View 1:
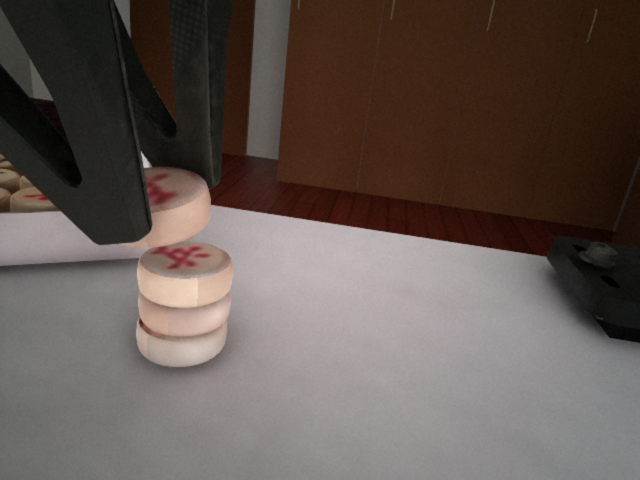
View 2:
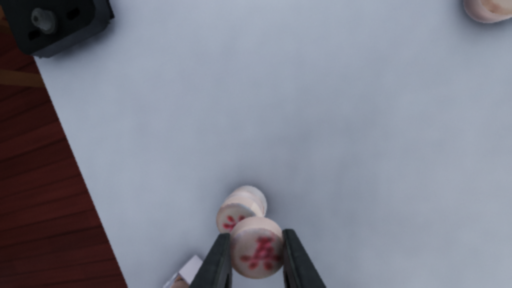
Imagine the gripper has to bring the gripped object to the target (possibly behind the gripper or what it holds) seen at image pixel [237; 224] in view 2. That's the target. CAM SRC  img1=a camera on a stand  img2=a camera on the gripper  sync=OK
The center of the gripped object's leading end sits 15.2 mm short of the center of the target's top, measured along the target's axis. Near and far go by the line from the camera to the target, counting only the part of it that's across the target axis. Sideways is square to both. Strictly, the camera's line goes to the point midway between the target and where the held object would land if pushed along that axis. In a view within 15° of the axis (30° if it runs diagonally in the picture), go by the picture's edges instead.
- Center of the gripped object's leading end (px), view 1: (157, 222)
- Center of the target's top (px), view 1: (186, 256)
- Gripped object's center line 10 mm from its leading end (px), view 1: (151, 186)
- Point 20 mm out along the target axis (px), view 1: (187, 189)
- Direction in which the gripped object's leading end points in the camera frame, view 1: [-0.02, 0.85, 0.53]
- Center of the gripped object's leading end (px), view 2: (256, 240)
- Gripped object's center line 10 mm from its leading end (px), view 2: (256, 254)
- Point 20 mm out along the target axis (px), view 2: (225, 247)
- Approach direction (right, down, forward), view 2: [0.19, -0.17, 0.97]
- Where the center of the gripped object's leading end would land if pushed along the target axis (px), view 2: (262, 222)
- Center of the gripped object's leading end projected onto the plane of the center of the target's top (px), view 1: (158, 276)

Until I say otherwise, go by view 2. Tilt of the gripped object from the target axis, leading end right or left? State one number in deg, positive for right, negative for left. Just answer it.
-11

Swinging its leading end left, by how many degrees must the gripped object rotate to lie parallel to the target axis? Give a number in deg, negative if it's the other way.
-11

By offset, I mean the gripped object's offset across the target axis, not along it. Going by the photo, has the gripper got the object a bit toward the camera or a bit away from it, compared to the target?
A bit toward the camera, 7.4 mm.

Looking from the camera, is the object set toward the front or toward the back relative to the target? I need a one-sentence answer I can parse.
It is set toward the front.

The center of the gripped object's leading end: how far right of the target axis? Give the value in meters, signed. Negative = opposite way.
0.0124

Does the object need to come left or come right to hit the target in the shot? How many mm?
Left, 12.4 mm

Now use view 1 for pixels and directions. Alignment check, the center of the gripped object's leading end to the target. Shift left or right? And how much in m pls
0.0073 m right

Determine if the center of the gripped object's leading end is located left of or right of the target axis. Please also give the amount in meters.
0.0073 m left
